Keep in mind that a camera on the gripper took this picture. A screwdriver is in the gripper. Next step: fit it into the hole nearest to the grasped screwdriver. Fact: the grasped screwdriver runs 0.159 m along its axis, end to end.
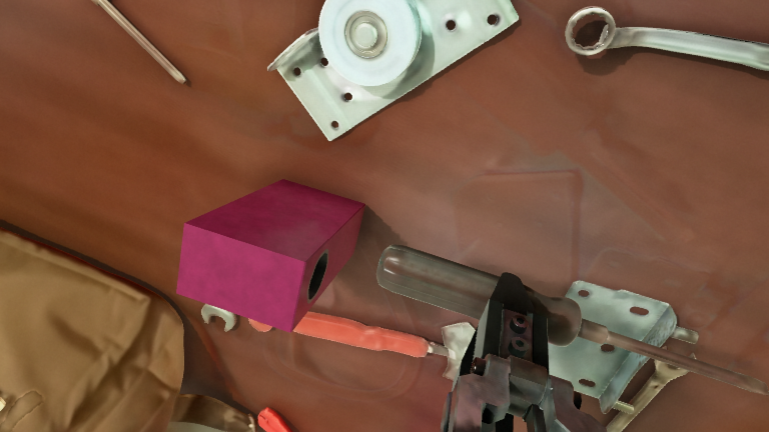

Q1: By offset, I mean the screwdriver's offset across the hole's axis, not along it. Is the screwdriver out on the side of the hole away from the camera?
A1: No

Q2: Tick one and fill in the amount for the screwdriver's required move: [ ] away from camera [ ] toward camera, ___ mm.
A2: Away from camera, 5.6 mm

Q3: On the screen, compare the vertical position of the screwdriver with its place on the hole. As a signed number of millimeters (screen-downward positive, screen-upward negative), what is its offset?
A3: -13.9 mm

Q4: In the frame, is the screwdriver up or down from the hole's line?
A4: It's up from the line in the frame.
